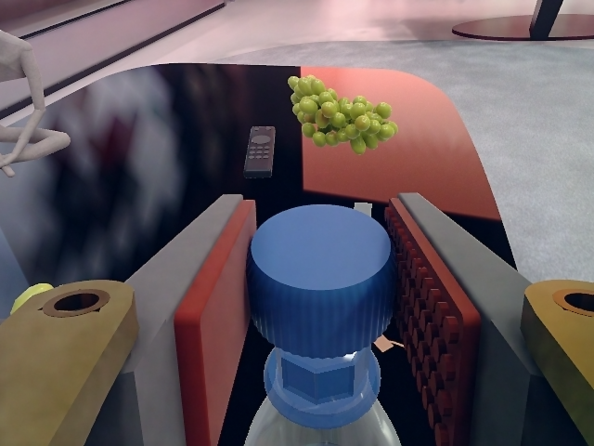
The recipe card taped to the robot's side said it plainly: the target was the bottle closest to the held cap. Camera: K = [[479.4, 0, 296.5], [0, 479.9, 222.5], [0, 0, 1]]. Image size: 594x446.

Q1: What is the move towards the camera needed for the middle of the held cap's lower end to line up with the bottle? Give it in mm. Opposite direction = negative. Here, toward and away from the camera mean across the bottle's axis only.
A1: -9

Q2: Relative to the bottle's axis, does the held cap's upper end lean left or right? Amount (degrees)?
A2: 0°

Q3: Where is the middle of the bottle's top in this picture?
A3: (321, 332)

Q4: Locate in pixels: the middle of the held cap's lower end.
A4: (321, 301)

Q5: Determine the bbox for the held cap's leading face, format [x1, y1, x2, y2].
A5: [250, 256, 393, 358]

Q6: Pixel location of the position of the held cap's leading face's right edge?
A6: (392, 301)

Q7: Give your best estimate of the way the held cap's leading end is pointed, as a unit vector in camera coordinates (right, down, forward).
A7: [0.04, 0.82, 0.58]

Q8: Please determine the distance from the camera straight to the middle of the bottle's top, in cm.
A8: 12.5 cm

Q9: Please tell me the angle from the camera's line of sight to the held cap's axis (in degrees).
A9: 46

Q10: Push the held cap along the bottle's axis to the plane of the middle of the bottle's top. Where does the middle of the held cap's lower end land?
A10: (321, 362)
